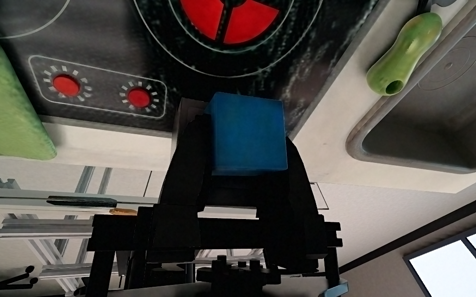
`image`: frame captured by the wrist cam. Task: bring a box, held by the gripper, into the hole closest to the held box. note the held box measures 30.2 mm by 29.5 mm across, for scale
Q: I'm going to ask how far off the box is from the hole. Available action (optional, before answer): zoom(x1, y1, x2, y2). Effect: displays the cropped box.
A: zoom(170, 90, 300, 220)
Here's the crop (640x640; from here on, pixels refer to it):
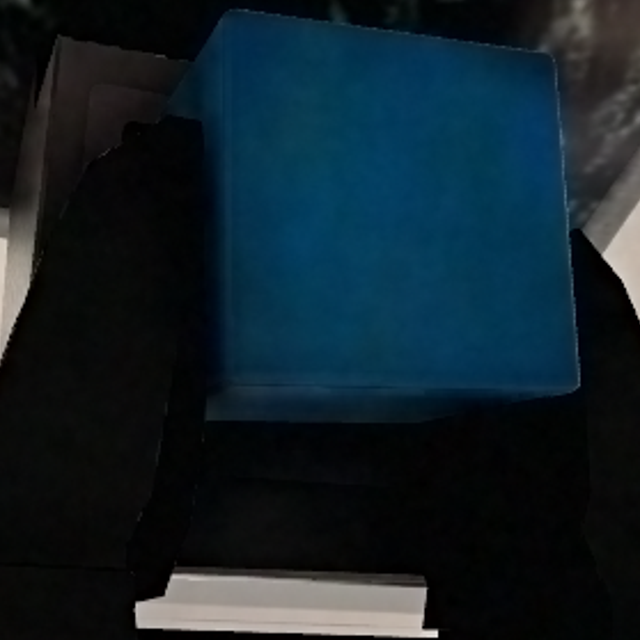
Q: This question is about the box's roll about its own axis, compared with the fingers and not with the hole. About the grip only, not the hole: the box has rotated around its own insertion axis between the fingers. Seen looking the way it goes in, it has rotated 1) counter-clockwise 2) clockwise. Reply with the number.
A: 1
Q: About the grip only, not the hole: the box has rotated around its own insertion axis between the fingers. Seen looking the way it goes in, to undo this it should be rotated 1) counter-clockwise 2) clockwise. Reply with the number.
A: 2
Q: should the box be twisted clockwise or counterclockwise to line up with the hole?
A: clockwise
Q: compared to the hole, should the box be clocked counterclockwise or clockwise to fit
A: clockwise
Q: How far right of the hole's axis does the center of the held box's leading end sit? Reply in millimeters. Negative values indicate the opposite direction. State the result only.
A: 1.6
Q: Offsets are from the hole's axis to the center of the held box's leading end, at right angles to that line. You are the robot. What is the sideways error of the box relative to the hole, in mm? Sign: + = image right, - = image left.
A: +1.6 mm
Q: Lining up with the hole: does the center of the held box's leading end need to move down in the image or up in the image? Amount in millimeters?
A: Down, 0.5 mm
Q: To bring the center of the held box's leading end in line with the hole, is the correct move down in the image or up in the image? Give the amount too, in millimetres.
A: Down, 0.5 mm
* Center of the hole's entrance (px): (266, 289)
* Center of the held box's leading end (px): (287, 281)
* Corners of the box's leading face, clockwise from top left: (144, 132), (413, 159), (424, 424), (141, 422)
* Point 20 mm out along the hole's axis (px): (333, 243)
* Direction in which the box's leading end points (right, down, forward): [-0.36, 0.20, 0.91]
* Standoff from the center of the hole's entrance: 2.2 mm
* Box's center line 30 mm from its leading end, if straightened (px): (408, 201)
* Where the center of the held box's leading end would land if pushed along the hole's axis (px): (280, 285)
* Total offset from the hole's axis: 1.7 mm
